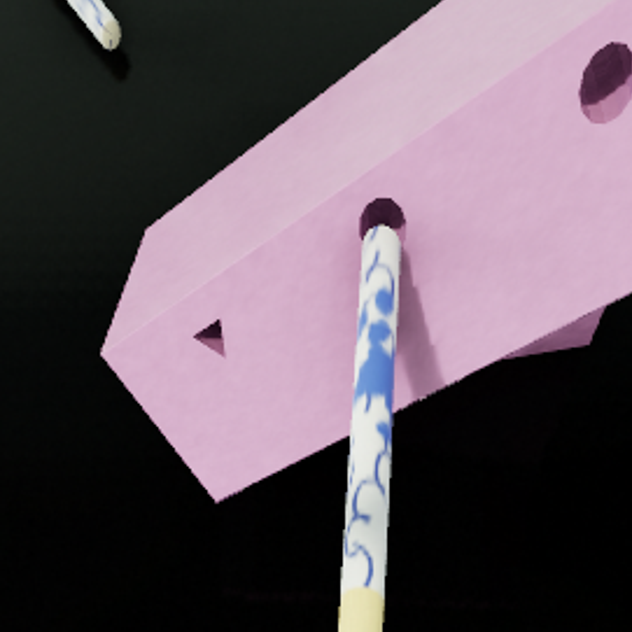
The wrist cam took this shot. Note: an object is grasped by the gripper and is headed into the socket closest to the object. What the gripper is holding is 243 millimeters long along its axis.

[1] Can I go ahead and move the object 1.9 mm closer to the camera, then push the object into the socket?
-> Not yet. Swing the object's back end 13° closer to the camera, pivoting on its leading end. Then make that move, and guide it straight in.
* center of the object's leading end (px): (381, 243)
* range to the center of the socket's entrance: 17.2 cm
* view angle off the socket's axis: 21°
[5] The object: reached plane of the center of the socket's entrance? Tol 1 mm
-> yes
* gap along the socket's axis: 0.7 mm
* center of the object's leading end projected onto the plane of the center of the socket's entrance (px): (382, 241)
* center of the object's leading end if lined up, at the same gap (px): (382, 230)
